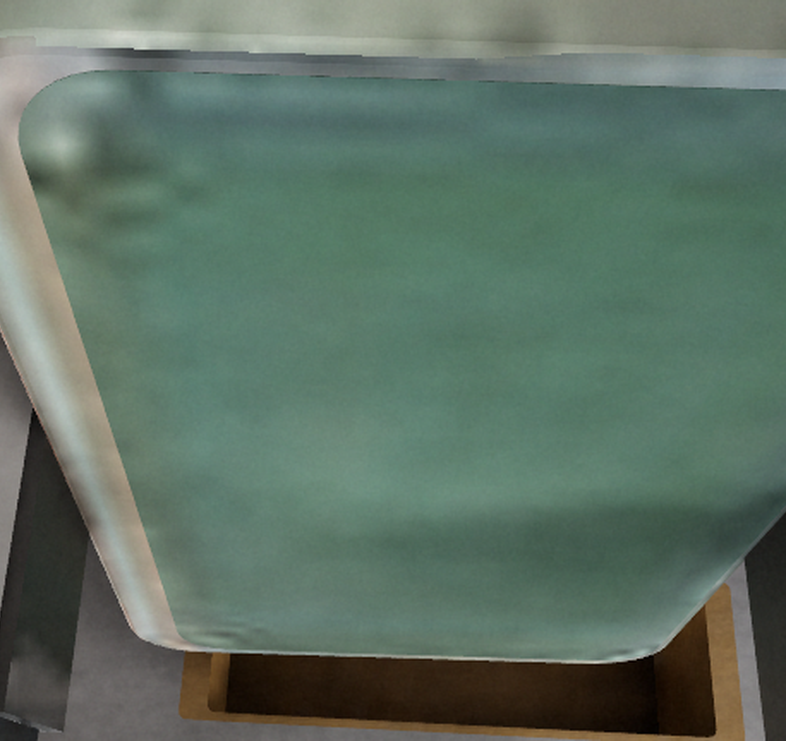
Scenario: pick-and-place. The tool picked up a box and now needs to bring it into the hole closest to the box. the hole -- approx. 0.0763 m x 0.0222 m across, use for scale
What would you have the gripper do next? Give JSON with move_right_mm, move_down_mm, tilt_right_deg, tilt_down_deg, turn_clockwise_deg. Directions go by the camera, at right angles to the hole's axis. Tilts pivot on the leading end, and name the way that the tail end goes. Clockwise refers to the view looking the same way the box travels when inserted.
{"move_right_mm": 10.7, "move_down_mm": 6.9, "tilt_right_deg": 0, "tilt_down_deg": 9, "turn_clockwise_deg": 1}
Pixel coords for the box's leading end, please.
(394, 593)
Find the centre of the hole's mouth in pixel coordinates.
(462, 648)
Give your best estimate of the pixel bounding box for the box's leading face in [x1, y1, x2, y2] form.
[168, 525, 620, 666]
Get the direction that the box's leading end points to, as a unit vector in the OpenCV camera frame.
[-0.03, 0.54, 0.84]
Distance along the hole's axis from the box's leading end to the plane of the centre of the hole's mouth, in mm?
Can't tell exactly from nearly end-on: roughly 0 to 10 mm. A side view would help.
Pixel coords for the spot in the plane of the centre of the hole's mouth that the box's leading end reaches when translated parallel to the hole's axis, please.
(391, 603)
